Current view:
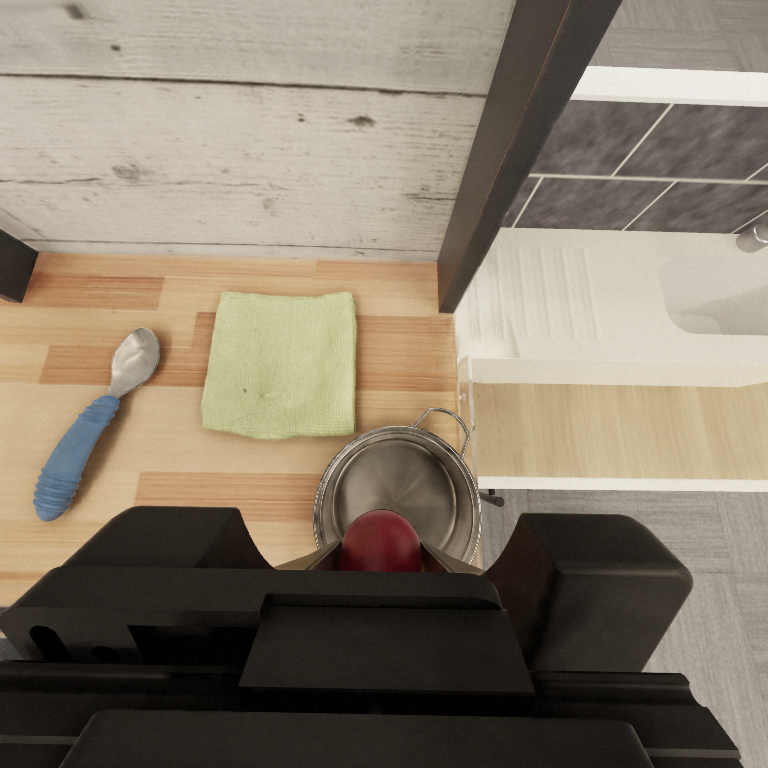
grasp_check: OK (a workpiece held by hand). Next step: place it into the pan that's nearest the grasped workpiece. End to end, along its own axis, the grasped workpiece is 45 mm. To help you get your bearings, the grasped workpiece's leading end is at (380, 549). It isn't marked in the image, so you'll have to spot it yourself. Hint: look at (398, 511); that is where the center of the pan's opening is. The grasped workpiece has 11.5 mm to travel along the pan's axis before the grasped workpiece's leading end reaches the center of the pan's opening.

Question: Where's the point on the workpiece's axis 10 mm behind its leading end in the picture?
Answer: (380, 560)

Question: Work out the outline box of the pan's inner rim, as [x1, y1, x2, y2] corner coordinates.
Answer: [315, 428, 478, 605]

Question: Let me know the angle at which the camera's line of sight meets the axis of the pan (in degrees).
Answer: 10

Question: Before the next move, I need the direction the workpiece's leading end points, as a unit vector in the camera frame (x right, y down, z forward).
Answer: [0.00, -0.01, 1.00]

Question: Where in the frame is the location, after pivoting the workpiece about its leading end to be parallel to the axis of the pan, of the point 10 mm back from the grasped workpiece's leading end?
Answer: (380, 555)

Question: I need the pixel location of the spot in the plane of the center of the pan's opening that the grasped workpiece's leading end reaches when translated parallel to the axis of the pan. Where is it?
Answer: (380, 542)

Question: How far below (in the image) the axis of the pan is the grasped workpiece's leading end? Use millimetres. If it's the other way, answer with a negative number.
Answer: 16.6

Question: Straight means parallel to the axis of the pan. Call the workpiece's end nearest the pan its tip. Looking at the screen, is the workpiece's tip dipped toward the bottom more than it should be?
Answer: No
